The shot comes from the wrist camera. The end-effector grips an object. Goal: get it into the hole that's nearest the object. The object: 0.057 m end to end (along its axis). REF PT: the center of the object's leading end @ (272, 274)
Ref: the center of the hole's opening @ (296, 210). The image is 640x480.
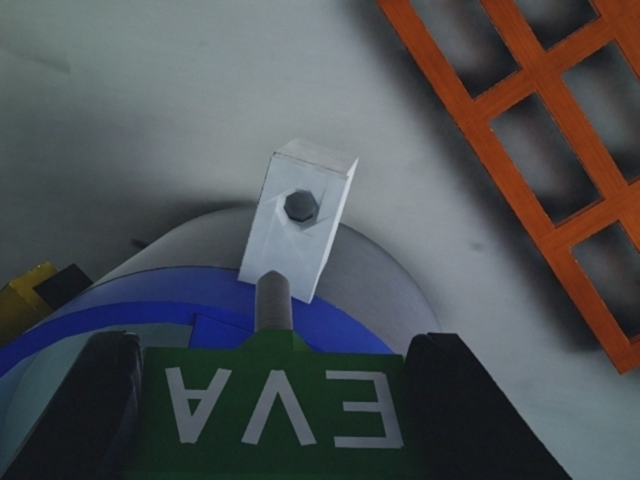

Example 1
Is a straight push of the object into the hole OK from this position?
No. Swing the object's back end 12 degrees to the left and 10 degrees toward the top of the picture, pivoting on its leading end. Shift the object 2 mm to the left and 4 mm toward the top of the picture. Then push it straight in.
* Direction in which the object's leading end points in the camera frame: [-0.07, -0.42, 0.91]
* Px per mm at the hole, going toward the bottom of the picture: 4.3
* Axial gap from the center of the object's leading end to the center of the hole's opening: 35 mm
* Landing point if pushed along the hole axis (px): (304, 229)
